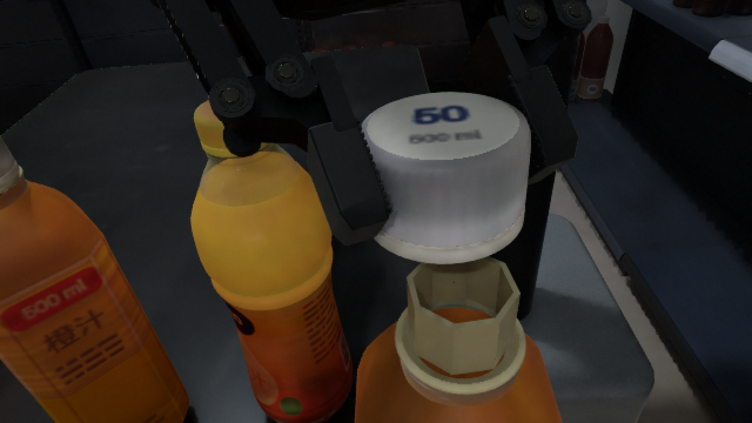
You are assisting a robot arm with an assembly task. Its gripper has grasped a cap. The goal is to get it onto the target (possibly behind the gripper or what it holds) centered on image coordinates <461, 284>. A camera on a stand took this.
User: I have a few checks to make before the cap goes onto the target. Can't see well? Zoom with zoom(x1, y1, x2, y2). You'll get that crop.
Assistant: zoom(250, 100, 570, 420)
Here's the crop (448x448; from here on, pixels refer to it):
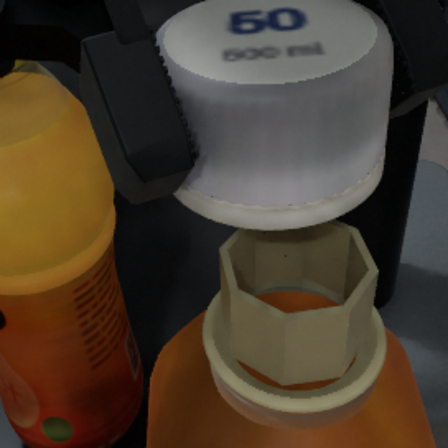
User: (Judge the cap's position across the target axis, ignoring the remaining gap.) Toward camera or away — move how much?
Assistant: 1.2 mm away from the camera.
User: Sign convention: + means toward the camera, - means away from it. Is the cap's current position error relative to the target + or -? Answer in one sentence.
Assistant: The error is +.
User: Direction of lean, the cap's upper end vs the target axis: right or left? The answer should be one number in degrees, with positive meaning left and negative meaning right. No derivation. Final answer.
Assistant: 2
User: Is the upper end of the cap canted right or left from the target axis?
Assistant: left
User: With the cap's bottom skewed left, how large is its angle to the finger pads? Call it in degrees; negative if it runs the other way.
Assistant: 0
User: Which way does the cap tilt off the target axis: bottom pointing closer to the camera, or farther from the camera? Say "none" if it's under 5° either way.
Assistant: none
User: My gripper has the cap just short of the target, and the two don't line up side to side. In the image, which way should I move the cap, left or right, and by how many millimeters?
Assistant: Right, 4.6 mm
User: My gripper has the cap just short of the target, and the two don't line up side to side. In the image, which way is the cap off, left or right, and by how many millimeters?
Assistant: Left, 4.6 mm
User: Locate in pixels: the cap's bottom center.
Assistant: [270, 158]
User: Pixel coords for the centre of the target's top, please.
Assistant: [296, 259]
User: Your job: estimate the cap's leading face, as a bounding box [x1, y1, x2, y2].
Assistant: [162, 101, 383, 231]
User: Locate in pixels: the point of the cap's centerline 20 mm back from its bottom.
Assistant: [268, 35]
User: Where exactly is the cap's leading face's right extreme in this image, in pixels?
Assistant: [383, 159]
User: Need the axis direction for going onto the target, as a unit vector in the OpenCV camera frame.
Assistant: [0.07, 0.79, 0.60]
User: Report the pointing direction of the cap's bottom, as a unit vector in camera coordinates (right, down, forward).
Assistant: [0.10, 0.81, 0.58]
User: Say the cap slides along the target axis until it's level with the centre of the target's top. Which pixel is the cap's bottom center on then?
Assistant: [268, 263]
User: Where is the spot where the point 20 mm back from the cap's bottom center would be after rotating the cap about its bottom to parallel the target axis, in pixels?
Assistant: [272, 37]
